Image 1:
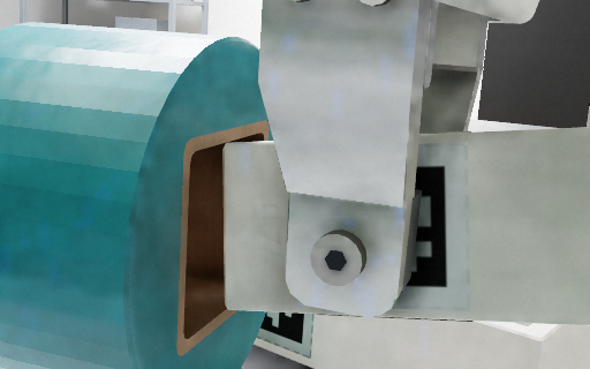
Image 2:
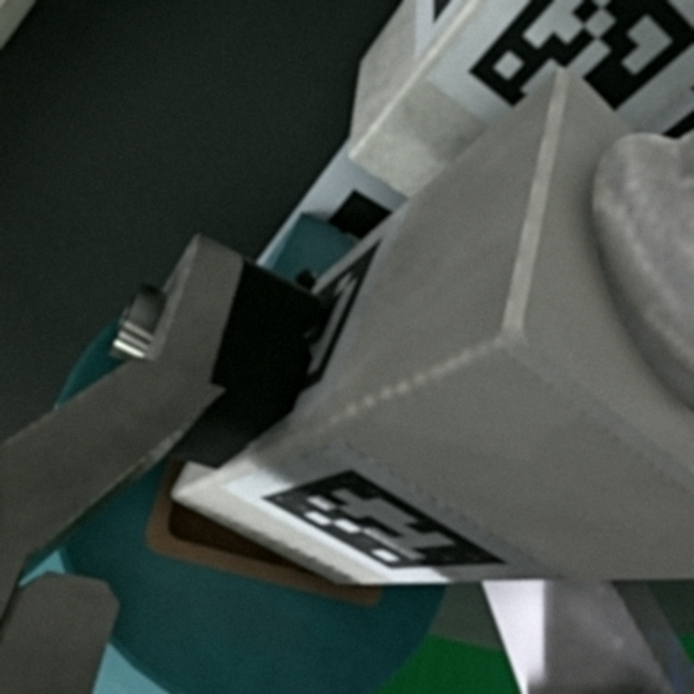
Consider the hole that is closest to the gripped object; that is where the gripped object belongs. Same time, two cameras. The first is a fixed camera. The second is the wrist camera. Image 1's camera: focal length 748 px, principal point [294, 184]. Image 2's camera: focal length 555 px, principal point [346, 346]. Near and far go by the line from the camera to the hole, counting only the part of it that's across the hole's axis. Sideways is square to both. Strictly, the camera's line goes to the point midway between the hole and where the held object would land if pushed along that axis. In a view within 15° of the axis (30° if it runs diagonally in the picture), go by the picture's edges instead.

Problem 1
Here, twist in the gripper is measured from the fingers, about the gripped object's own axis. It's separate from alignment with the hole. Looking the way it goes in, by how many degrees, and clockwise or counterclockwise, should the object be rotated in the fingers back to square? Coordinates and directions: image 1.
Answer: It should be rotated 11° counterclockwise back to square.
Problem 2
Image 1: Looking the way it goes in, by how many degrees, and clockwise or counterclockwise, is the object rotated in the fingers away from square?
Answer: It's rotated 11° clockwise away from square.
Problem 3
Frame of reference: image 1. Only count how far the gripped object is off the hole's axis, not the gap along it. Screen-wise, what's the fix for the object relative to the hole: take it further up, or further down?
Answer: Take it further down on the screen.
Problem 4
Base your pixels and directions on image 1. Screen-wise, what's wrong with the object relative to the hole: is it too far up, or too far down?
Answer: It's too far up on the screen.
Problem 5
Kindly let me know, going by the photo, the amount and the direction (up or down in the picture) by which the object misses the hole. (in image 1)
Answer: Up, 1.8 mm
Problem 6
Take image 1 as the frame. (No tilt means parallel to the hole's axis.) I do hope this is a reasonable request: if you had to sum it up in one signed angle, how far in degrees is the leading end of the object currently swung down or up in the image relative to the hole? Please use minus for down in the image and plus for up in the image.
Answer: -8°
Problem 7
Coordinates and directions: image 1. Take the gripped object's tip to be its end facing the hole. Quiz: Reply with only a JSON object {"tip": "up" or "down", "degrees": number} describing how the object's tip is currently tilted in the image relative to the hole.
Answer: {"tip": "down", "degrees": 8}
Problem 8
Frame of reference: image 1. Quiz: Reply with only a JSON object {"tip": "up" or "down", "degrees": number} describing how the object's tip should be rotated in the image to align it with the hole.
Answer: {"tip": "up", "degrees": 8}
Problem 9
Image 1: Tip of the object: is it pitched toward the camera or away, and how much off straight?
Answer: Away, 3°
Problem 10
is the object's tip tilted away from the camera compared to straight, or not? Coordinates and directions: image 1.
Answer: yes
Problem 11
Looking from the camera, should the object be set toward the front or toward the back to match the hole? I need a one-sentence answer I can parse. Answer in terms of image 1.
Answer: It should be set toward the front.
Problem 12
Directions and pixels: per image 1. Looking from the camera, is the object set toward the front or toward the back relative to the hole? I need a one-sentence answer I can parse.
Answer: It is set toward the back.
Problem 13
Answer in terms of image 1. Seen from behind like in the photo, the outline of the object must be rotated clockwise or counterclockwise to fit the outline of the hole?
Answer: counterclockwise
